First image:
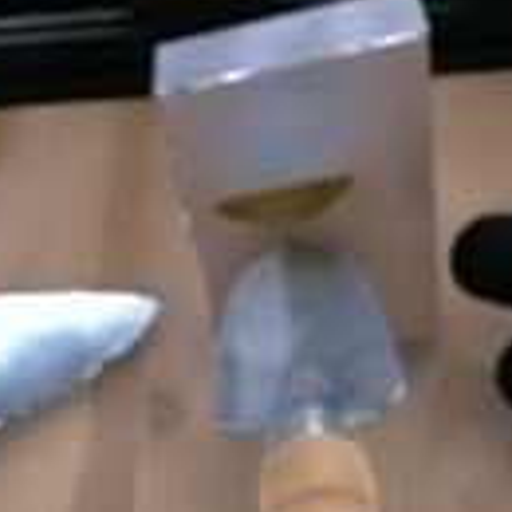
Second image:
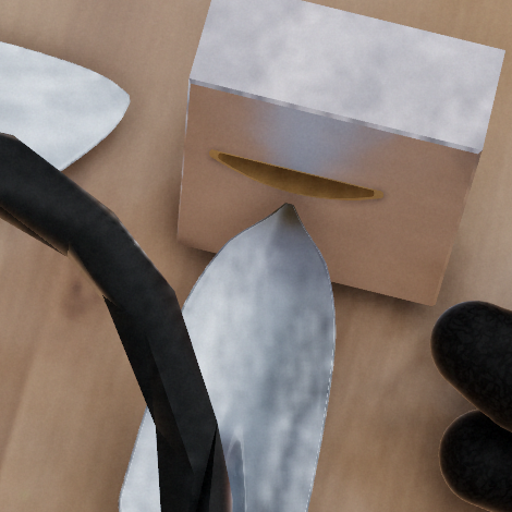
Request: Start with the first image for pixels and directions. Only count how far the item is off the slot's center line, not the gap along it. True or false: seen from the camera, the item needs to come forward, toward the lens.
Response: True

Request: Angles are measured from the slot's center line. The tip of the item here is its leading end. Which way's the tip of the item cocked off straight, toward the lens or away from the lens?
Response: Away

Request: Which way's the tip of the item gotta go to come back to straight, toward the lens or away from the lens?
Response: Toward

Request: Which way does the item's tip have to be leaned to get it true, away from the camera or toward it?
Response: Toward
